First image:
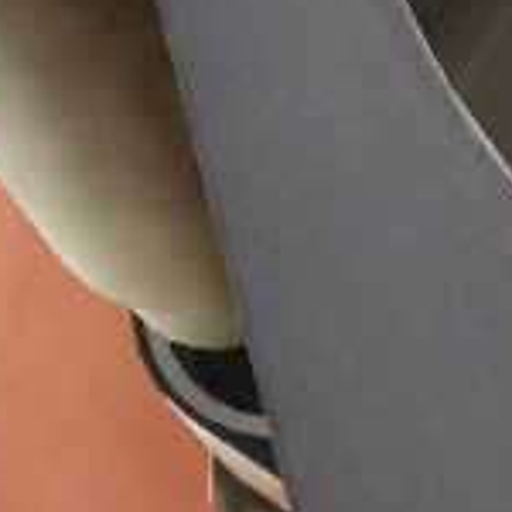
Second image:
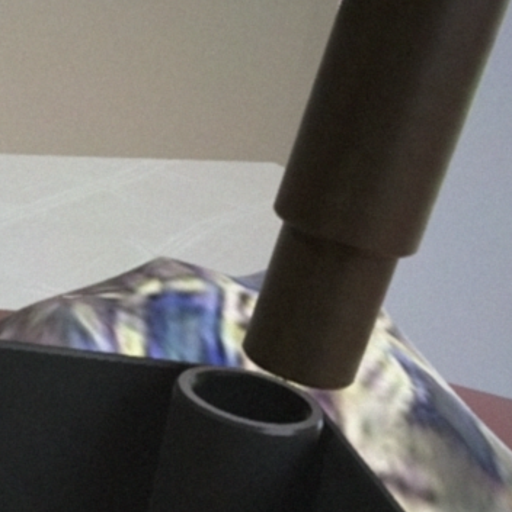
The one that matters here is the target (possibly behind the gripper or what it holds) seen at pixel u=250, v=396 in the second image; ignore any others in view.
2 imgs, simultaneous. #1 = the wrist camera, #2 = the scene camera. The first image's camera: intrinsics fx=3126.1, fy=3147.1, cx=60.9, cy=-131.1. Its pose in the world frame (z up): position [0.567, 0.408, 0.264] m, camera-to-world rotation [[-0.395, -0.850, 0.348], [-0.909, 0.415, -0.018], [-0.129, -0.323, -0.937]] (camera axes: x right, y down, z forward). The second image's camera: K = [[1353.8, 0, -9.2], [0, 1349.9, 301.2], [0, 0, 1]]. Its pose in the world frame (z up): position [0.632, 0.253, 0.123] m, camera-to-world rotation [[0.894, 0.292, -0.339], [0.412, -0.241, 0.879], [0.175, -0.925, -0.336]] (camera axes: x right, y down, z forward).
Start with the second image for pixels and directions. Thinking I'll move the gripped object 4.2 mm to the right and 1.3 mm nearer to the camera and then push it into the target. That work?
Not yet. That move goes the wrong way. Swing the gripped object's top 4 degrees to the left, pivoting on its leading end. Shift the gripped object 4.2 mm to the left and 1.3 mm nearer to the camera. Then guide it straight in.
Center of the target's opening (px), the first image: (275, 302)
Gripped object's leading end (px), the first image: (218, 244)
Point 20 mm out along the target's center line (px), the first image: (253, 235)
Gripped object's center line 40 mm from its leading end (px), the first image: (108, 52)
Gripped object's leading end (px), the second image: (295, 366)
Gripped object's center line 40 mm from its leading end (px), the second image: (413, 32)
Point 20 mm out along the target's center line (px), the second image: (292, 237)
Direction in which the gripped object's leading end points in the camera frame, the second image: [-0.24, 0.92, 0.32]
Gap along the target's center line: 4.7 mm
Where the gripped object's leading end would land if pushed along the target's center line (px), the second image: (286, 402)
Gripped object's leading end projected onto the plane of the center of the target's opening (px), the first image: (224, 259)
